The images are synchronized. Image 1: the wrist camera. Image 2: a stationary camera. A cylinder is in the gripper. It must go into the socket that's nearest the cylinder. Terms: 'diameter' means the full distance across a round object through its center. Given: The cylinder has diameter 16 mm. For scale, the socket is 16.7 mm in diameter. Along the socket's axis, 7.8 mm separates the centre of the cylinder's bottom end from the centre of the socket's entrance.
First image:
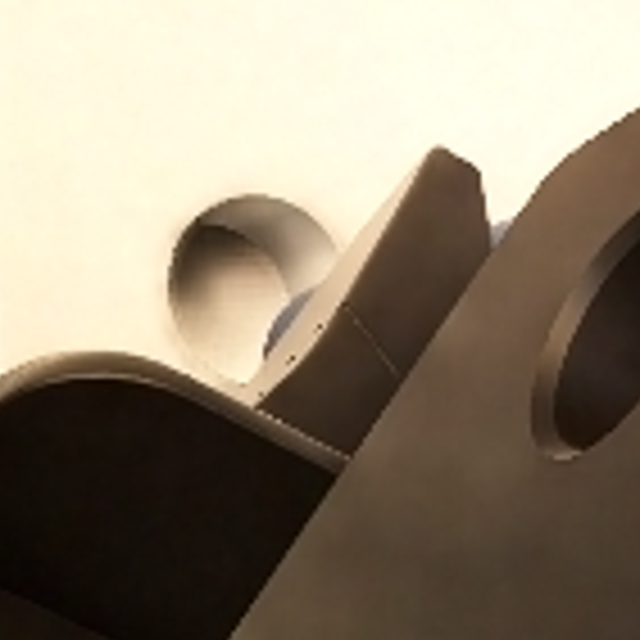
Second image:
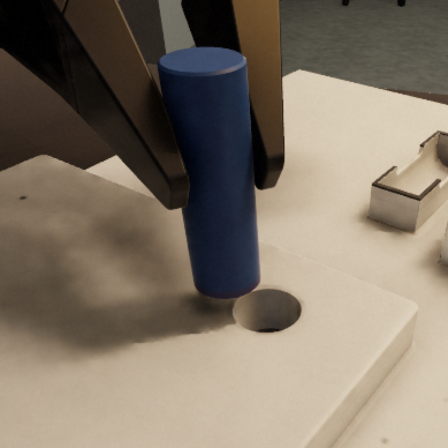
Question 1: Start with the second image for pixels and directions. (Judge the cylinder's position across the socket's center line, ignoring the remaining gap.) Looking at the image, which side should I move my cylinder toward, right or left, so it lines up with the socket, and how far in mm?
Right, 9 mm
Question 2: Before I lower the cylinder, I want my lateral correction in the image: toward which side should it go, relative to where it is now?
The right.
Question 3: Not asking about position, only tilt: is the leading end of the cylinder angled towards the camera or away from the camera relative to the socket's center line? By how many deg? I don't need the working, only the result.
Towards, 0.7°
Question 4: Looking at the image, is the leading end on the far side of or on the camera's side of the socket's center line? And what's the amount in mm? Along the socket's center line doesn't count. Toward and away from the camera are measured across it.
Far side, 3 mm
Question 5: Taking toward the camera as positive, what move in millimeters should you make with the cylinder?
3 mm
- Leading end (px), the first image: [347, 374]
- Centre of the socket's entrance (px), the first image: [261, 289]
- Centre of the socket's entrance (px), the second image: [267, 309]
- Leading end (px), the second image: [227, 280]
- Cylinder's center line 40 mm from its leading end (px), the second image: [207, 110]
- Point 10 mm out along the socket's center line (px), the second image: [265, 276]
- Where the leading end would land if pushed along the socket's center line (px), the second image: [230, 305]
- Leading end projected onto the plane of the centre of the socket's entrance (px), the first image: [311, 384]
